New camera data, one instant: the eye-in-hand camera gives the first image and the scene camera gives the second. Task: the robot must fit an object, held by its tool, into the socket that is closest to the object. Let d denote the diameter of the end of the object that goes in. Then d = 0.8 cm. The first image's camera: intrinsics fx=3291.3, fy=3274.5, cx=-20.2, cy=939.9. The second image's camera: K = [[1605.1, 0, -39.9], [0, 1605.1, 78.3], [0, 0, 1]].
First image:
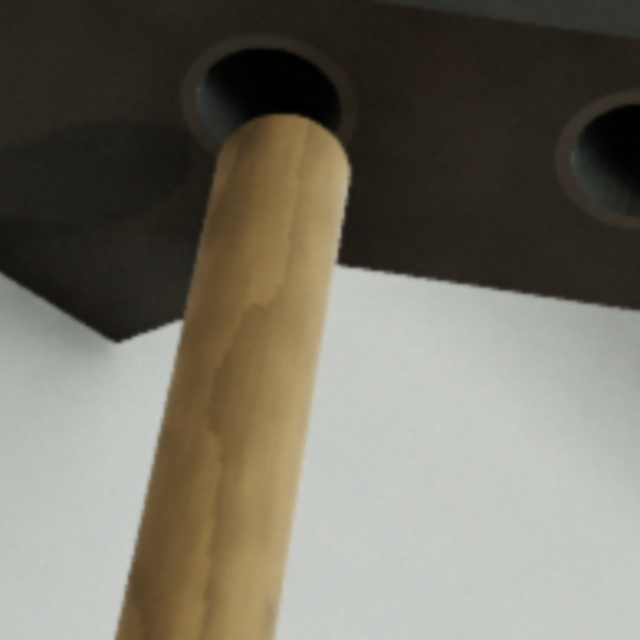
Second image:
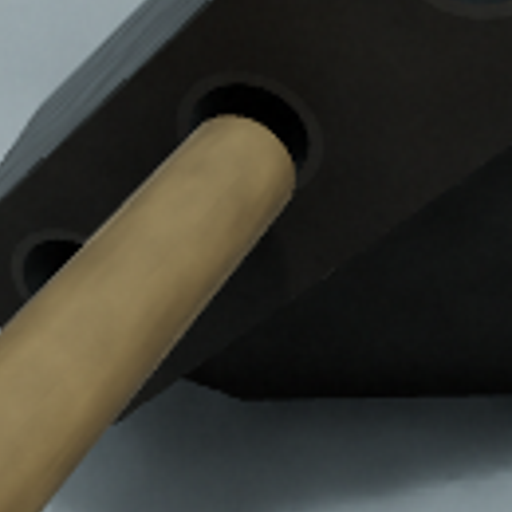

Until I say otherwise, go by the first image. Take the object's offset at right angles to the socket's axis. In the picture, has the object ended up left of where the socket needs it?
No
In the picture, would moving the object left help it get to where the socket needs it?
Yes
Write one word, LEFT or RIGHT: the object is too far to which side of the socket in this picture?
RIGHT
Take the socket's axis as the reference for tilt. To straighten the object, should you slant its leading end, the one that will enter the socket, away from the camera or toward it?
toward
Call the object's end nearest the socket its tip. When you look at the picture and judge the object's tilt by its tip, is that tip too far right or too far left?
The tip is too far left.
